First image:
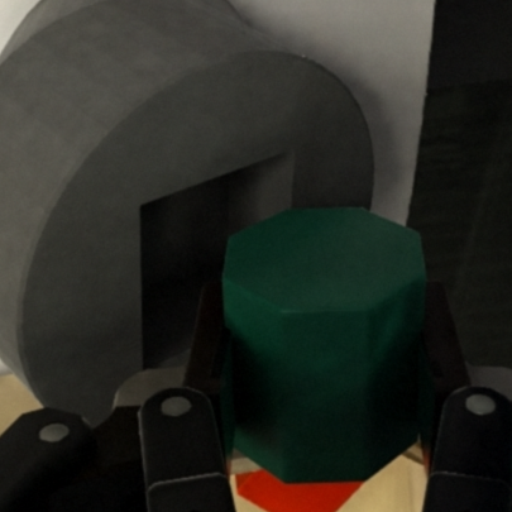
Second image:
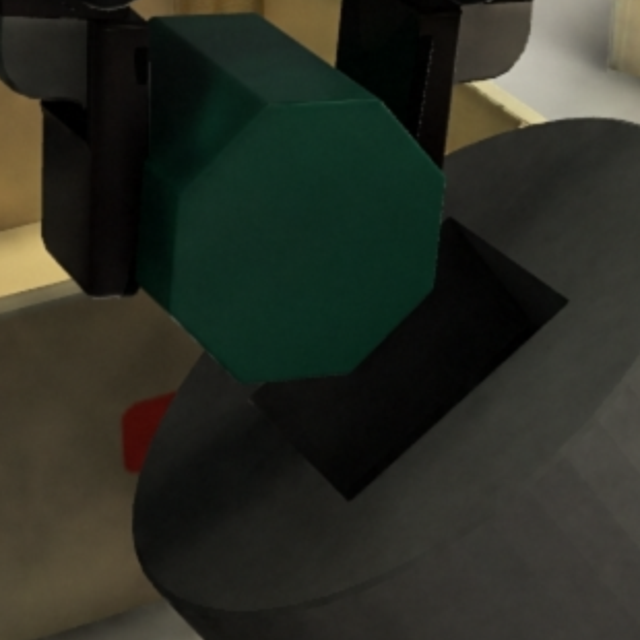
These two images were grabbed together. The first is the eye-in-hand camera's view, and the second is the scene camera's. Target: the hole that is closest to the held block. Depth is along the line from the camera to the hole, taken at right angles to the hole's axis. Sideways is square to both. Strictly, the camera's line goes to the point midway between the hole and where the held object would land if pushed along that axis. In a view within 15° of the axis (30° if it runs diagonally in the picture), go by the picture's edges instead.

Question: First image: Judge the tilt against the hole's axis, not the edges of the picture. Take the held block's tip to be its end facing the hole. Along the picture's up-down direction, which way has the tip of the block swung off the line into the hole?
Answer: Downward

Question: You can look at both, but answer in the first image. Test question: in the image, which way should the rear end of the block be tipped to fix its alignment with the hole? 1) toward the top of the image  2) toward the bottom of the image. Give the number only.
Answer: 2

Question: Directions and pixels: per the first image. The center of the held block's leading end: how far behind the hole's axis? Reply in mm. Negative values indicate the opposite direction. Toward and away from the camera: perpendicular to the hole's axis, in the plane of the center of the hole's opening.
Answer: 3.9

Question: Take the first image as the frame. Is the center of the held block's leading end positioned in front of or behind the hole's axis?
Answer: Behind

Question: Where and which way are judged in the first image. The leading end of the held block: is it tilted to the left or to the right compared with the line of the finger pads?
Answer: Left

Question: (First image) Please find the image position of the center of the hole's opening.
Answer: [219, 259]

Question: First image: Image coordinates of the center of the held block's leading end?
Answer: [260, 305]

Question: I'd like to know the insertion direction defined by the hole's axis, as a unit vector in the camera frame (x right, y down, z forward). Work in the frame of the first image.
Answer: [-0.66, -0.44, 0.61]

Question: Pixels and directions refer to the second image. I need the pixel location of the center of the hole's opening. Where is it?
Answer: [402, 351]

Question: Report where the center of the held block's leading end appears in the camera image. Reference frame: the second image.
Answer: [330, 278]

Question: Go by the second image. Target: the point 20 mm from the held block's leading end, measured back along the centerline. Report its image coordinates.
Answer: [242, 184]

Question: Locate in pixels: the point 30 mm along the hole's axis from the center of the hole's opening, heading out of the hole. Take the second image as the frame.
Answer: [274, 195]

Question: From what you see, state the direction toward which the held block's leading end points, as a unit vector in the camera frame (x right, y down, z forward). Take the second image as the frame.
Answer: [0.56, 0.59, 0.59]

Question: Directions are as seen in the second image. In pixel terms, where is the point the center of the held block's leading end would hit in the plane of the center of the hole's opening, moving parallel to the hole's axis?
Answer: [385, 345]

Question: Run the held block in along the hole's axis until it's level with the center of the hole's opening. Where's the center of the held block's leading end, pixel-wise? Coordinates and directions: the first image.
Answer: [221, 275]

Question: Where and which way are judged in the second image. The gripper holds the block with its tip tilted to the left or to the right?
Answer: The tip is tilted to the right.

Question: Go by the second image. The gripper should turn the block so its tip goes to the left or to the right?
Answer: So the tip goes to the left.
